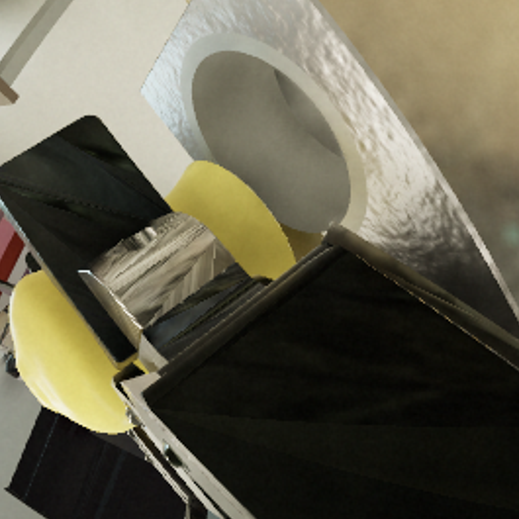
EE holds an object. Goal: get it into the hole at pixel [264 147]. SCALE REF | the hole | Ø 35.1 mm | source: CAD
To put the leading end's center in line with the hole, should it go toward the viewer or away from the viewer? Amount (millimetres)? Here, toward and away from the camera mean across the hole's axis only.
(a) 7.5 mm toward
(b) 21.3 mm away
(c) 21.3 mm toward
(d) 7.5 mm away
c

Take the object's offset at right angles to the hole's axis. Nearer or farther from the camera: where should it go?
nearer

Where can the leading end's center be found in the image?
(239, 234)

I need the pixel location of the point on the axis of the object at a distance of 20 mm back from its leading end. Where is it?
(159, 293)

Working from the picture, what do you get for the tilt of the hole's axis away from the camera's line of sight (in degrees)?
59°

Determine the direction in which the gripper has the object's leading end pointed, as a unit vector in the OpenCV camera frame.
[0.75, -0.55, 0.37]

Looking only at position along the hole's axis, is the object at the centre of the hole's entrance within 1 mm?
no

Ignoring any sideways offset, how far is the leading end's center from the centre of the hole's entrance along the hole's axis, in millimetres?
4.4 mm

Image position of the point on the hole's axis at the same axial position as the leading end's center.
(245, 161)

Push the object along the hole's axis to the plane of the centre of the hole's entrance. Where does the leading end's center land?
(254, 221)

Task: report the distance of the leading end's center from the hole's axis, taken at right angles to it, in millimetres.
23.3 mm
